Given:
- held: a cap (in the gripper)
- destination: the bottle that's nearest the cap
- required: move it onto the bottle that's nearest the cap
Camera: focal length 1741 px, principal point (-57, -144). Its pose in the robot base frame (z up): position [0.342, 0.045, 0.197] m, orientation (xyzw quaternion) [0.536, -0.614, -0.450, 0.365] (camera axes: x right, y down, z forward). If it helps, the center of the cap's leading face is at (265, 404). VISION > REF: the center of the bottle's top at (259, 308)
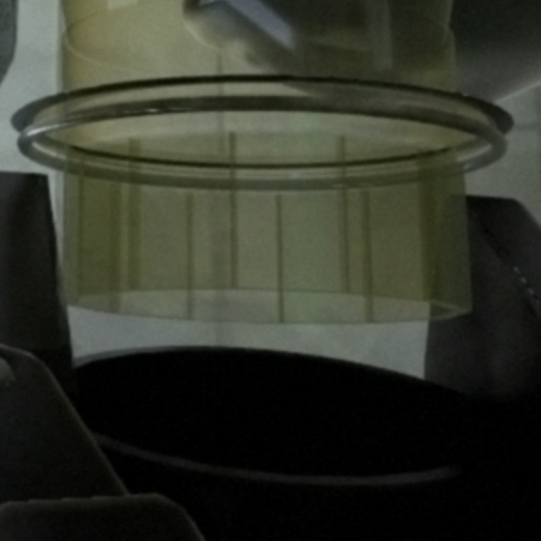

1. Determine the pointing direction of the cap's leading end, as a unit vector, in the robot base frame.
[0.30, -0.07, -0.95]

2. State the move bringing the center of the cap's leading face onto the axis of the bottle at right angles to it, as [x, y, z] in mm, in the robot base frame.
[-0.4, 0.3, 0.0]

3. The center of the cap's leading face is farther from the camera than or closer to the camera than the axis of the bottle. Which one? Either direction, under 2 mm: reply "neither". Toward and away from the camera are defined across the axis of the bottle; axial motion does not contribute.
neither

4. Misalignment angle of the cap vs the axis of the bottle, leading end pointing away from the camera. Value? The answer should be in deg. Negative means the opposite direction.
-17

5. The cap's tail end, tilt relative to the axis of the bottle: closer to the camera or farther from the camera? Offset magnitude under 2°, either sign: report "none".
Farther

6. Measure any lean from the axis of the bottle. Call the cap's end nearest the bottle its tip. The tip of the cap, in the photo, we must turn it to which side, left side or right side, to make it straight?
left

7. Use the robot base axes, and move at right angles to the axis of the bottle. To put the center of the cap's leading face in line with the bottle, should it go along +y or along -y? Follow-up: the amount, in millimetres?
0 mm
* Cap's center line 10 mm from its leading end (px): (260, 523)
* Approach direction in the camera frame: [0.04, -0.94, 0.33]
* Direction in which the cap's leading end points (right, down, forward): [0.05, -1.00, 0.03]
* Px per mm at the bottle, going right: 11.8
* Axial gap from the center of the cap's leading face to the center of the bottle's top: 8 mm
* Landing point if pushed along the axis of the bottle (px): (263, 308)
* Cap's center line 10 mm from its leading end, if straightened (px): (268, 531)
